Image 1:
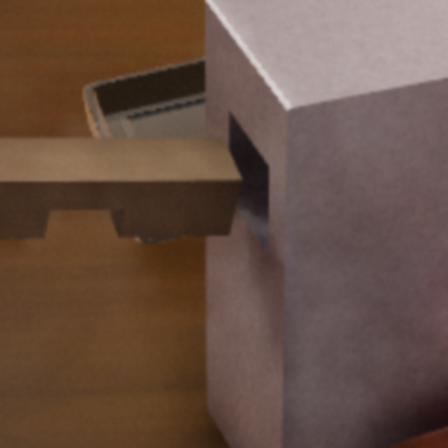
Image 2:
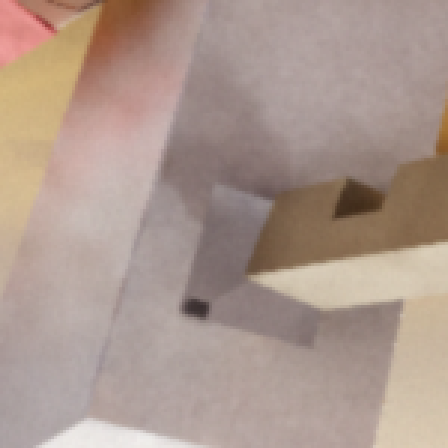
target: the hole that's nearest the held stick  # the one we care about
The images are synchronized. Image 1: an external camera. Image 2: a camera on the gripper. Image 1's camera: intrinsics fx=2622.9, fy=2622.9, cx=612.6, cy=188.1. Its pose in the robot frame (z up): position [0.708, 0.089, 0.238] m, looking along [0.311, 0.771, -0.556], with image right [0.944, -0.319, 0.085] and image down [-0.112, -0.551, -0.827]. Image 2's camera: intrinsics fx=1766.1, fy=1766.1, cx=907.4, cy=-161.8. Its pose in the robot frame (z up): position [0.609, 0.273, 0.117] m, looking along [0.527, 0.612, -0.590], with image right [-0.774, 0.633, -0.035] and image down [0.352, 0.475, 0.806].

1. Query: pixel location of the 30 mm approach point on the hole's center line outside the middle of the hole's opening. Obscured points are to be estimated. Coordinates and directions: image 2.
[410, 175]
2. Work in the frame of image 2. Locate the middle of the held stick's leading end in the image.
[299, 251]
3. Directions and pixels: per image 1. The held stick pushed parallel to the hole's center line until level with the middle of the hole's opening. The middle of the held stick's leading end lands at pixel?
[241, 183]
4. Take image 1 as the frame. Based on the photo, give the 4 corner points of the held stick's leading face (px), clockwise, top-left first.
[223, 137], [242, 180], [229, 235], [210, 193]
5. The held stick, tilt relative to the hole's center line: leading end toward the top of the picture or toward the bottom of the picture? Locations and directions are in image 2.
Up
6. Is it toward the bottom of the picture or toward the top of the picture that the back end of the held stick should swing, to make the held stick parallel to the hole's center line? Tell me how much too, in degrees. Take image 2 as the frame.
10 degrees up
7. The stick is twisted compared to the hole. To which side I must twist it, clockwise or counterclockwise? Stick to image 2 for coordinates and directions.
Counterclockwise
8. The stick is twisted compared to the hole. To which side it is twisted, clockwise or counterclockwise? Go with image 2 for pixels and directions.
Clockwise
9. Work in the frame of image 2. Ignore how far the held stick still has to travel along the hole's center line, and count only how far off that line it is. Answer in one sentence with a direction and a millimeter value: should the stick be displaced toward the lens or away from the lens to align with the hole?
It should be displaced 2.9 mm toward the lens.
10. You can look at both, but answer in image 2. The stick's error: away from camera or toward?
Away from the camera.
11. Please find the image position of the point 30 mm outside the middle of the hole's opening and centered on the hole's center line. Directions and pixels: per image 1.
[17, 230]
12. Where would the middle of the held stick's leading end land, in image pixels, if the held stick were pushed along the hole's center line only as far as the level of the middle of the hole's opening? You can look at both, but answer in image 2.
[290, 257]
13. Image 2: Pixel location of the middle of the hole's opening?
[263, 266]
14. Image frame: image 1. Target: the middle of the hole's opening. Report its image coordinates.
[248, 182]
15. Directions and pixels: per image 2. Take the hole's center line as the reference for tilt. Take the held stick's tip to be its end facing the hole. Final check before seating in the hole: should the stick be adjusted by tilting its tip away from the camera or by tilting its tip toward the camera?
It should be adjusted by tilting its tip 4° toward the camera.
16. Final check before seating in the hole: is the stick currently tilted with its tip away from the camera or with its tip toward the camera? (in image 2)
It is tilted with its tip 4° away from the camera.
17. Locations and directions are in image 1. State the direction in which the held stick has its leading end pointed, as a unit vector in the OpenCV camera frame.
[0.89, -0.01, 0.46]
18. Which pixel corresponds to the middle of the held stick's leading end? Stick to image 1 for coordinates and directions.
[226, 186]
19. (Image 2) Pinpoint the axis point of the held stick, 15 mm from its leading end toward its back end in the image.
[374, 237]
